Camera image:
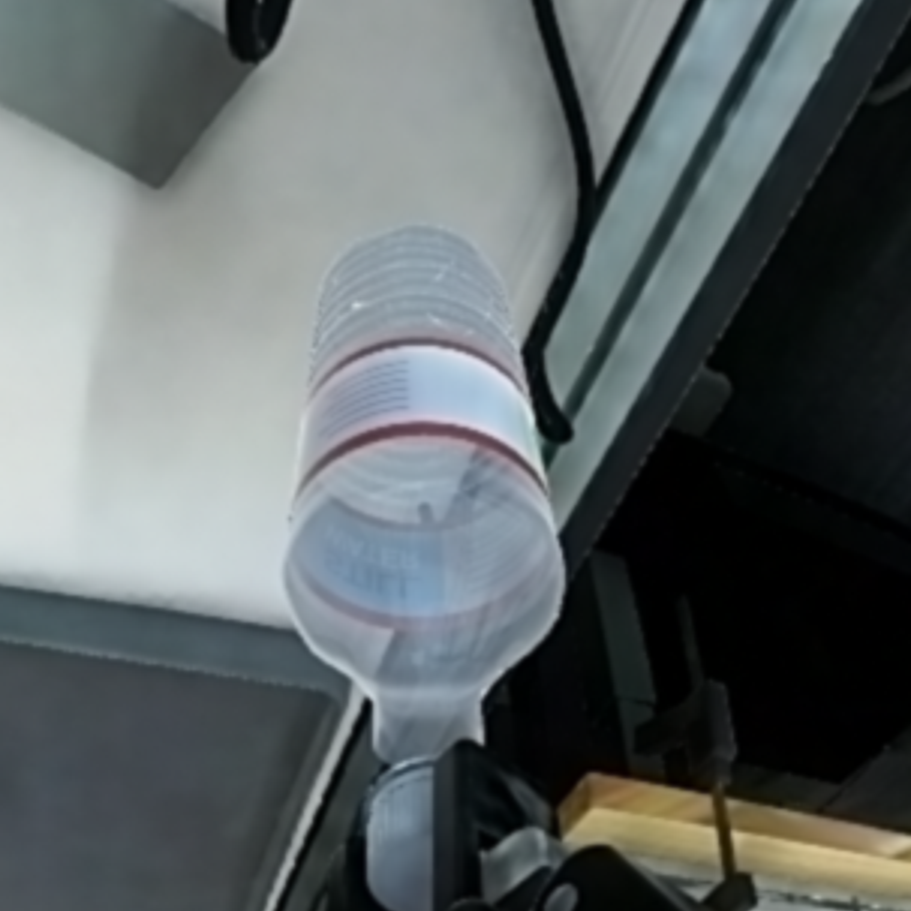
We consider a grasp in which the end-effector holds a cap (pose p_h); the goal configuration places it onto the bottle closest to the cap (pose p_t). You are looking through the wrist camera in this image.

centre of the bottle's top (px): (426, 696)
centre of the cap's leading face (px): (439, 810)
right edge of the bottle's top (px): (483, 694)
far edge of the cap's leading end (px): (440, 860)
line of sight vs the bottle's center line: 52°
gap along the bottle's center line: 34.6 mm
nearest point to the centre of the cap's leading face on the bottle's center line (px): (430, 840)
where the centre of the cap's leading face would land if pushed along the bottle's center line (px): (434, 661)
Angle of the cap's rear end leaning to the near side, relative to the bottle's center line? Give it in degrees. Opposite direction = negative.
13
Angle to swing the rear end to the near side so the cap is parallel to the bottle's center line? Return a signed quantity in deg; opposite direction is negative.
-13
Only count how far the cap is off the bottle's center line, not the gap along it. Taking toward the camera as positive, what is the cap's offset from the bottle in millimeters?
11.1 mm
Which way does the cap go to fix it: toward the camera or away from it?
Away from the camera, 11.1 mm.
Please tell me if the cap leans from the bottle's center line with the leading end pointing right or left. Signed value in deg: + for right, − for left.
-1
